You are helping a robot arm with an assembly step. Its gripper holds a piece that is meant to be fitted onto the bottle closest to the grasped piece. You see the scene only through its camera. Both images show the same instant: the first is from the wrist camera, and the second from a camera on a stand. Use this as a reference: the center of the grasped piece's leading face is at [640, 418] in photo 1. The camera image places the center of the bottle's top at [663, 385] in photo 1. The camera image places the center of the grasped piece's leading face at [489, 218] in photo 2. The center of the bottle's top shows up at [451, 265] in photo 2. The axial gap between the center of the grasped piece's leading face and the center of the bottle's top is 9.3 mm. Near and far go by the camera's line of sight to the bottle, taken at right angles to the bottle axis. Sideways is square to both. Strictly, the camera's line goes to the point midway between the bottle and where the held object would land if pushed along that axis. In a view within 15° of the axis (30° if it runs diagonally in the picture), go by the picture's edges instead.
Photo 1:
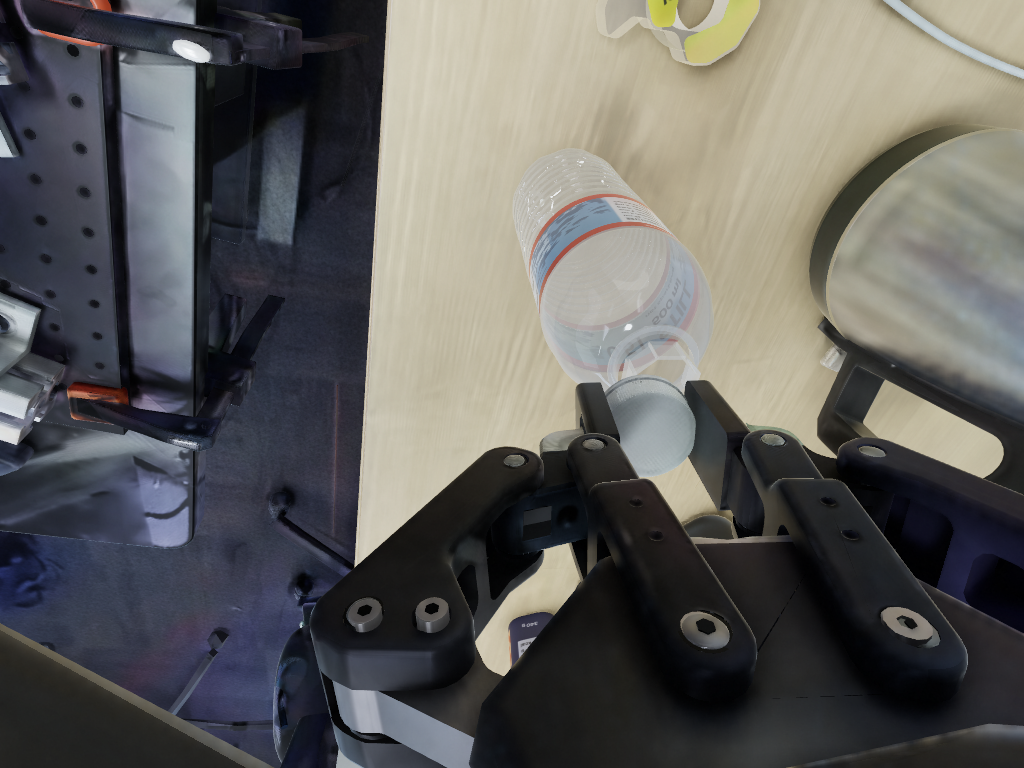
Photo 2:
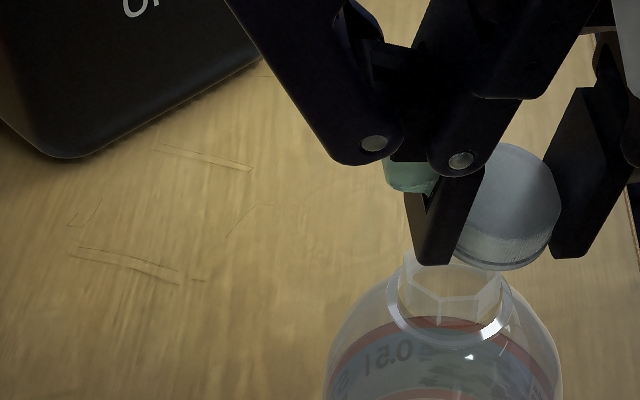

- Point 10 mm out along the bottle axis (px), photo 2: [454, 235]
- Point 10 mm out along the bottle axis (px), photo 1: [674, 404]
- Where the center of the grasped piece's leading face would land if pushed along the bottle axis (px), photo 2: [485, 246]
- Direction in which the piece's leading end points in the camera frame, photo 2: [-0.11, 0.56, 0.82]

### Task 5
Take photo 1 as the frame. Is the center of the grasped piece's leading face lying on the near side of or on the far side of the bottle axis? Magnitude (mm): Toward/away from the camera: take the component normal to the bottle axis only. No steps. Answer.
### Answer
0 mm
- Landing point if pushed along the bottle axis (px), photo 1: [632, 400]
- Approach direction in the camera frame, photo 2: [0.03, 0.73, 0.68]
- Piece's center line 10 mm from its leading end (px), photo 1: [647, 433]

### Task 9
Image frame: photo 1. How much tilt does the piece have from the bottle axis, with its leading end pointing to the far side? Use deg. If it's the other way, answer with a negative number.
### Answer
14.8

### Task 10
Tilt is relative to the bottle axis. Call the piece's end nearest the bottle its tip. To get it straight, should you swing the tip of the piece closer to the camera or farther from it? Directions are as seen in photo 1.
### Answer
closer
